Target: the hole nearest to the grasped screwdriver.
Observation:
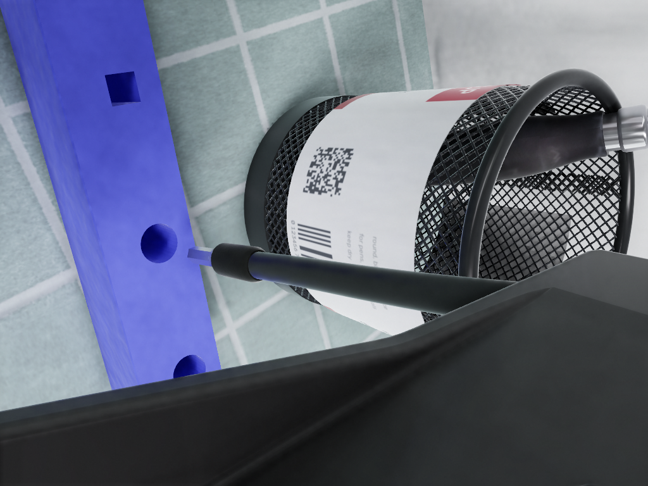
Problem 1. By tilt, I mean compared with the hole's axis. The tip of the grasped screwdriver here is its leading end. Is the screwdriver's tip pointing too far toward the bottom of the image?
Yes

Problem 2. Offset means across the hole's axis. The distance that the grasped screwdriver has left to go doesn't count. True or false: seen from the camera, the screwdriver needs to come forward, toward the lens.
True

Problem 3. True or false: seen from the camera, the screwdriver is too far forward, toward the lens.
False

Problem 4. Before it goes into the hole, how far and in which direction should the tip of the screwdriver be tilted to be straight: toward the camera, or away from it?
5° toward the camera
